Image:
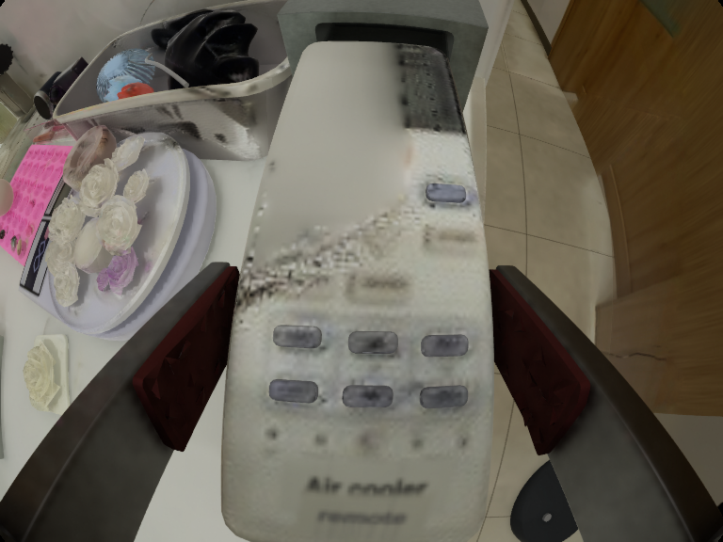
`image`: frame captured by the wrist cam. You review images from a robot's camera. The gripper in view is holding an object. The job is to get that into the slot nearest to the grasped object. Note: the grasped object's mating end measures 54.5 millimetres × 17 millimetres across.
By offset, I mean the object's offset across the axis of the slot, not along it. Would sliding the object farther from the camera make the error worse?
Yes
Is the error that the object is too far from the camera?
Yes
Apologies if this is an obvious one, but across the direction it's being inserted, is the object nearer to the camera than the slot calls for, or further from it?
further
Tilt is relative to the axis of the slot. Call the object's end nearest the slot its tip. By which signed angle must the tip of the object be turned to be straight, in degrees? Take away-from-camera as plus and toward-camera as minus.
-3°
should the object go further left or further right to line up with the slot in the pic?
further right
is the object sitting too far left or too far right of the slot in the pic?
too far left
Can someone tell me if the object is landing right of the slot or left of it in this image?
It's landing left of it.
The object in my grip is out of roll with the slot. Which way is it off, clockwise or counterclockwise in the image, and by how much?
Clockwise, by 2°.
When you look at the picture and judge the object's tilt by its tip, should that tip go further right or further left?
The tip should go further right.
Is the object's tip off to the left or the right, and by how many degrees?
The left, 5°
